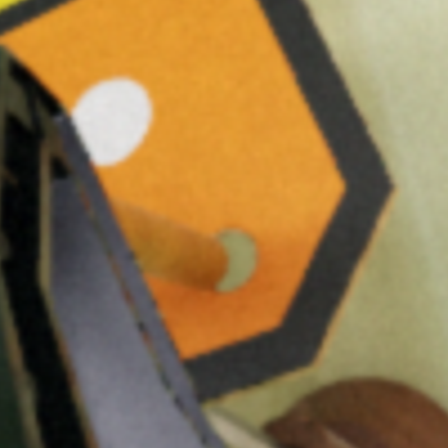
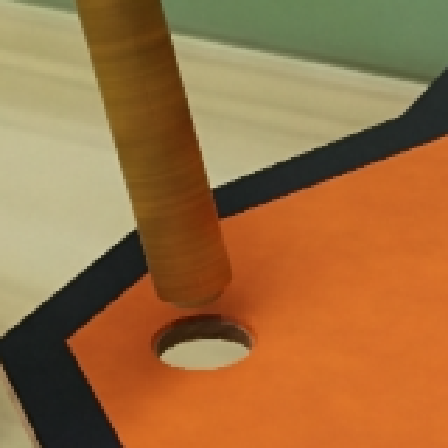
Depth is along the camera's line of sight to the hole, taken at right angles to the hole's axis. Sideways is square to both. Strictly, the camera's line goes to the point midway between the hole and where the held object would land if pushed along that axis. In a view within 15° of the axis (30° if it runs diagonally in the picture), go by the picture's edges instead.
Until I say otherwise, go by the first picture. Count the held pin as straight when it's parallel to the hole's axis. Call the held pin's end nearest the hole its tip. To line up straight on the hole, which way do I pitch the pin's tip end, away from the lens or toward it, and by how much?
Toward the lens, 10°
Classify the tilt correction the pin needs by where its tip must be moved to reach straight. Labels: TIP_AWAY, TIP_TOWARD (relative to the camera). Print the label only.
TIP_TOWARD
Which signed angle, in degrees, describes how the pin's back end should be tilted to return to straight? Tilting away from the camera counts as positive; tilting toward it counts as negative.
+10°
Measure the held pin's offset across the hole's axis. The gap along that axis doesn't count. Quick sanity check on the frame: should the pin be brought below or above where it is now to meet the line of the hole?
Above
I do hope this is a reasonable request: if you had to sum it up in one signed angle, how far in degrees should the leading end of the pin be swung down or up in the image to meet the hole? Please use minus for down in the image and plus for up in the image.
-7°
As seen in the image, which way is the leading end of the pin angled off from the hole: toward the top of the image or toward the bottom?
top
